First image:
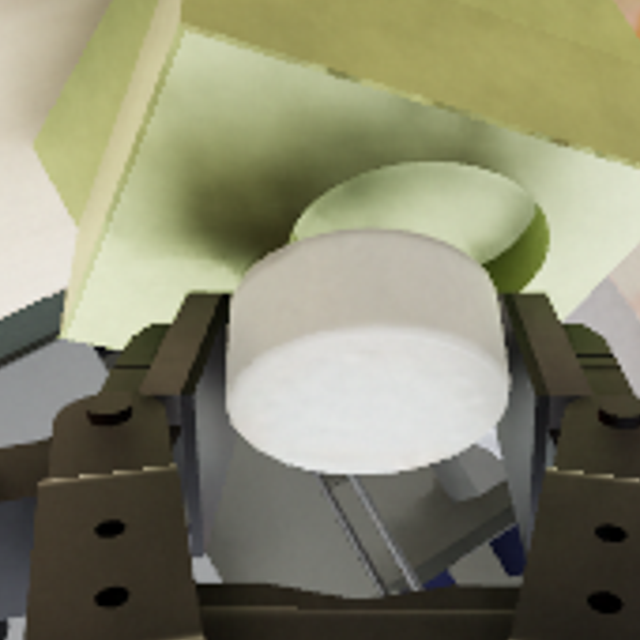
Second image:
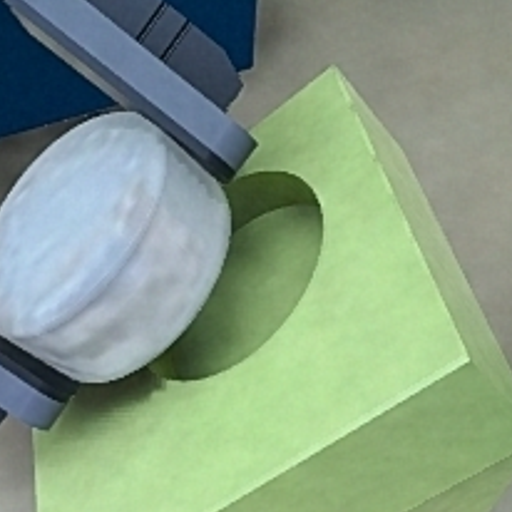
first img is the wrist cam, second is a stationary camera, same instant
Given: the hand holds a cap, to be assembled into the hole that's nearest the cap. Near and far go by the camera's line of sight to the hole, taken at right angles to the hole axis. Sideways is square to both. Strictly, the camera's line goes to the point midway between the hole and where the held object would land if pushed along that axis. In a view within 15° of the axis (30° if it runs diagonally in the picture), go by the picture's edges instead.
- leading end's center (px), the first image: [362, 311]
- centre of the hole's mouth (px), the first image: [417, 254]
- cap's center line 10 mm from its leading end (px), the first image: [366, 369]
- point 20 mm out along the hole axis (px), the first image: [428, 362]
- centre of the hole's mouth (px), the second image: [221, 272]
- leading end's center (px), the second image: [136, 275]
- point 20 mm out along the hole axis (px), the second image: [139, 203]
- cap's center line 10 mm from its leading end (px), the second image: [92, 241]
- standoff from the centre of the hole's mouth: 12 mm
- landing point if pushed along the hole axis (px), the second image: [184, 311]
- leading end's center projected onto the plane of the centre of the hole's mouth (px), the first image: [359, 250]
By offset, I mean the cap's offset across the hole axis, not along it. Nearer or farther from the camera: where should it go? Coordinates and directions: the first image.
farther
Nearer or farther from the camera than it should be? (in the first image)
nearer
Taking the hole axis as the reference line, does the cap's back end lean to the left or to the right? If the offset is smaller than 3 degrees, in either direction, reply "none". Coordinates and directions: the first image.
none
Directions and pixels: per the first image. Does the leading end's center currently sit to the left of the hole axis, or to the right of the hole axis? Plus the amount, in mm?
9 mm left
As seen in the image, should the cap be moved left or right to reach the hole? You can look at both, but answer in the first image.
Right
